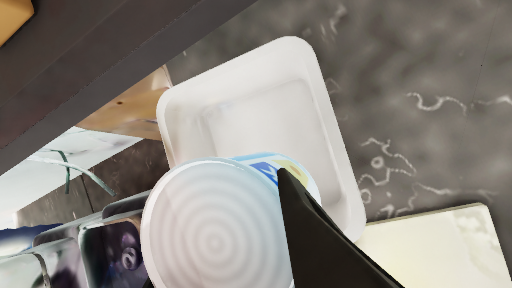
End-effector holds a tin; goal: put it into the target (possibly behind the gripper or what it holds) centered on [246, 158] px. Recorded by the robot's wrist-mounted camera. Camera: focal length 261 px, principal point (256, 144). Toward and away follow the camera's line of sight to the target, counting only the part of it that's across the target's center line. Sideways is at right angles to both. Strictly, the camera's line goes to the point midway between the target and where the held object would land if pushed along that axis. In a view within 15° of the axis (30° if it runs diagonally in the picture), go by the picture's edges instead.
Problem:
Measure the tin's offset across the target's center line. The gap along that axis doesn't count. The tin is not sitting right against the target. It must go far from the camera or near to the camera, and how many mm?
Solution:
Far from the camera, by 16 mm.
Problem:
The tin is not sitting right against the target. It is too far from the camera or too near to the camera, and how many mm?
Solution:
Too near to the camera, by 16 mm.
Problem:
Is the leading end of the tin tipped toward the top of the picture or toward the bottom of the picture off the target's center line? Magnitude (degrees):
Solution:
Down, 1 degree
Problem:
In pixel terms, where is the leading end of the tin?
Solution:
(267, 203)
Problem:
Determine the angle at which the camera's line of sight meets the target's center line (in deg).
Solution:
23 degrees
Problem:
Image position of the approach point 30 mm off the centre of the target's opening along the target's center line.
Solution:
(231, 162)
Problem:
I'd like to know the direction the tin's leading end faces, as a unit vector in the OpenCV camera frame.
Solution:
[0.33, 0.00, 0.94]
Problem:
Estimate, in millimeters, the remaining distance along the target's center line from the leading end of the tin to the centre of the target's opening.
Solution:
38 mm
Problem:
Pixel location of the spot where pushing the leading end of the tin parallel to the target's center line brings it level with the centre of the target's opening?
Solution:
(281, 192)
